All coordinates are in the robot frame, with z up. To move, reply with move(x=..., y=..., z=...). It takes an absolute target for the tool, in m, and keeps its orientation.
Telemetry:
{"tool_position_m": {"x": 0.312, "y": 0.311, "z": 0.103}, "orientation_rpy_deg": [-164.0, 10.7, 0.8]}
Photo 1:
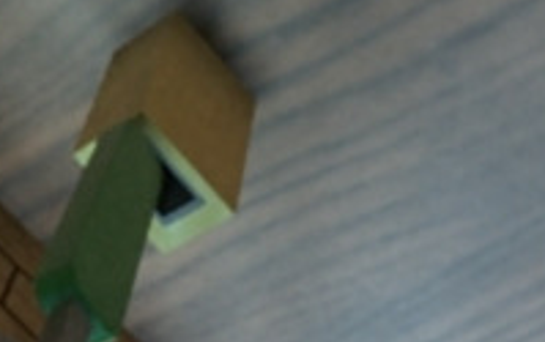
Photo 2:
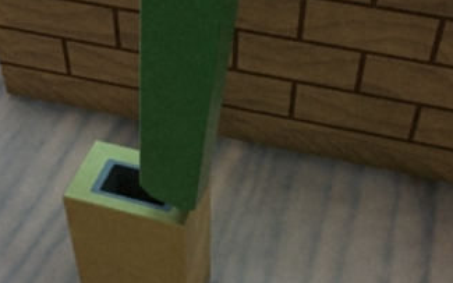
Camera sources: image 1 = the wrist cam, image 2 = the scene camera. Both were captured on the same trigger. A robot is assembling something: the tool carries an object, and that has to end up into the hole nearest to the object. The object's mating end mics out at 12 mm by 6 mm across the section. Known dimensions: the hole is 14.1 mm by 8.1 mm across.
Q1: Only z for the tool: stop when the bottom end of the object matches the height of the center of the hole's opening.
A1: move(x=0.312, y=0.311, z=0.098)
